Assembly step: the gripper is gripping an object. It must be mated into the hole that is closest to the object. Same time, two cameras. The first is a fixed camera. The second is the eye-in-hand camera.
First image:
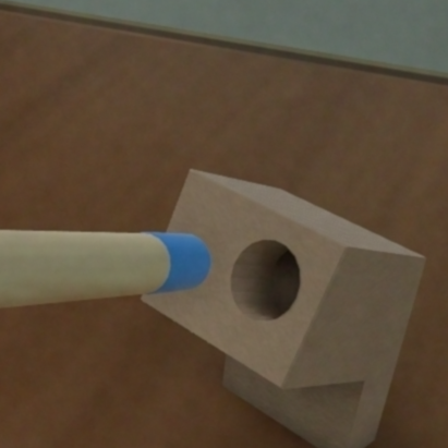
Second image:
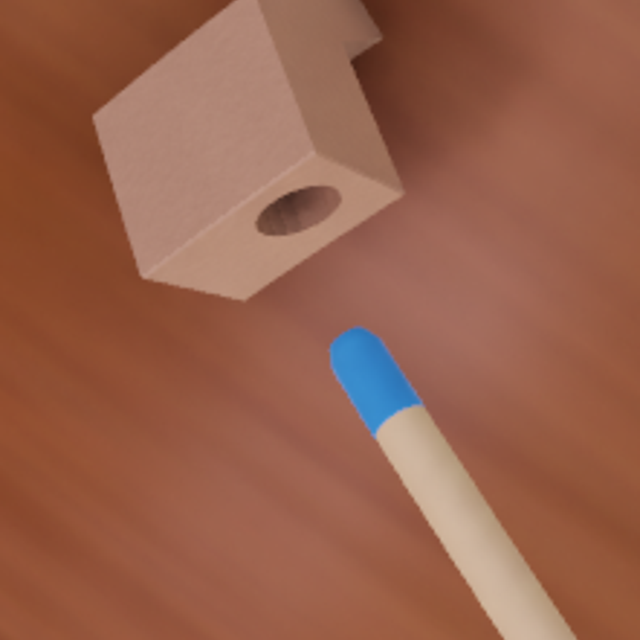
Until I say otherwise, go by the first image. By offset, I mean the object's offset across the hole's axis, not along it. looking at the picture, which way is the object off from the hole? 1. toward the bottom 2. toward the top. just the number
2

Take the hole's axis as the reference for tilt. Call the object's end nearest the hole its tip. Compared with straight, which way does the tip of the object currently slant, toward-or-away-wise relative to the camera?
Away from the camera

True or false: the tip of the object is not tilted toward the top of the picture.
False

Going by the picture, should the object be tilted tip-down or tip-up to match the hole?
tip-down

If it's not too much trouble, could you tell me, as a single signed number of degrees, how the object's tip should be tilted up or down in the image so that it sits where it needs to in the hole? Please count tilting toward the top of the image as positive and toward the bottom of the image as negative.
-3°

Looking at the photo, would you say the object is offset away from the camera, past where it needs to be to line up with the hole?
No

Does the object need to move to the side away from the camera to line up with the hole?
Yes

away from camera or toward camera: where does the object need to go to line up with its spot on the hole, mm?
away from camera, 2.0 mm
